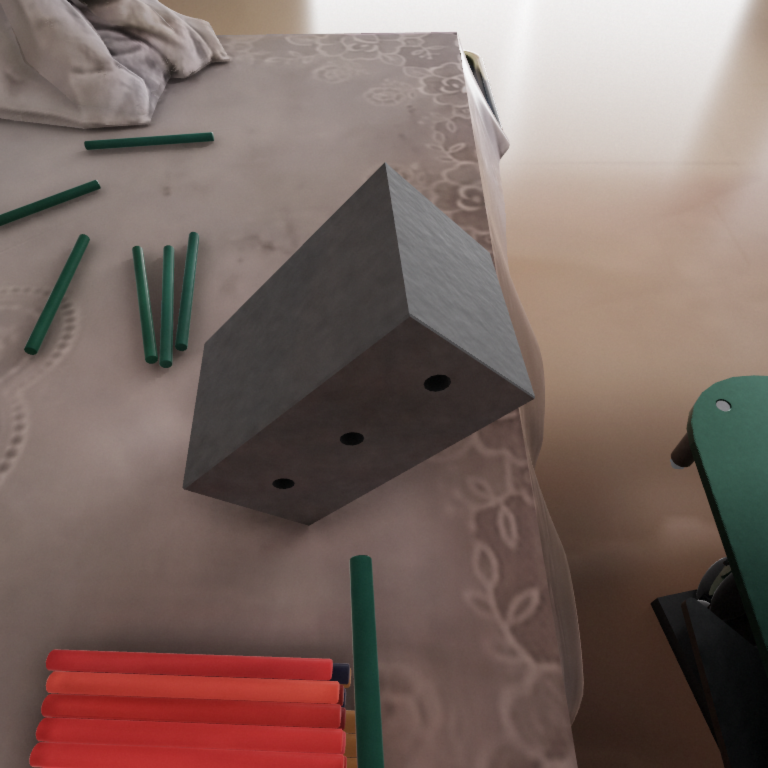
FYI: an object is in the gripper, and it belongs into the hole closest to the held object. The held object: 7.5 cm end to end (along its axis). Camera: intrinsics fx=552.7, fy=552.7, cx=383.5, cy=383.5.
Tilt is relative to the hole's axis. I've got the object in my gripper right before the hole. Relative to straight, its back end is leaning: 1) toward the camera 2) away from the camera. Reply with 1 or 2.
2
